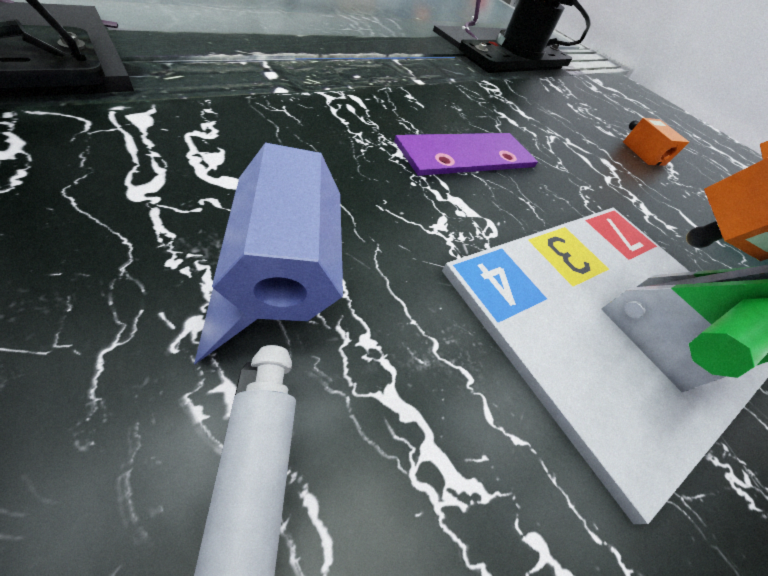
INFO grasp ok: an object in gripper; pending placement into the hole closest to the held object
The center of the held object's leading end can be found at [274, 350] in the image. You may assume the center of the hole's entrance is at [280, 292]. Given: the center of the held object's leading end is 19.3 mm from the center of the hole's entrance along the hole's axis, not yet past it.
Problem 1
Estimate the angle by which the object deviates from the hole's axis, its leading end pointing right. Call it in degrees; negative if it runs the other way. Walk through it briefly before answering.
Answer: Leading end at [274, 350]
30 mm back along its center line: [254, 464]
If it were straight, that would be at [262, 463]
The difference has a component of 8.2 px left
At about 4.36 px/mm, that's 8.2 / 4.36 = 1.9 mm
Its rear end leans asin(1.9 / 30) = 4° that way, so its leading end points right
Answer: 4
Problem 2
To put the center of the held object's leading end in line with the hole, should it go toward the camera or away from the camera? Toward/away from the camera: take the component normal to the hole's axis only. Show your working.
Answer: Leading end at [274, 350], hole at [280, 292]
Gap along the axis ≈ 19.3 mm
Pushed straight in, it lands at [279, 296]
Its miss has a component of 3.2 px away from the camera
Scale that way ≈ 1.72 px/mm
Offset = 3.2 / 1.72 = 1.9 mm
Answer: Toward
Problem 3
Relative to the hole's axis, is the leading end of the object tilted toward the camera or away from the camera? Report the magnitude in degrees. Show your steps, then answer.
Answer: If it were straight, the object would be seen about 65° from end-on
It's seen about 68° from end-on
Its rear end leans 68 - 65 = 3° away from the camera, so its leading end points toward the camera
Answer: 3 deg toward
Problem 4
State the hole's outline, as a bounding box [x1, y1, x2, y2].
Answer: [253, 277, 306, 306]
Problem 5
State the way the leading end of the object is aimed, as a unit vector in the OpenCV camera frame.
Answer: [-0.02, -0.83, 0.55]
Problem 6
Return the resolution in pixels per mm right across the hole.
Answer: 3.2
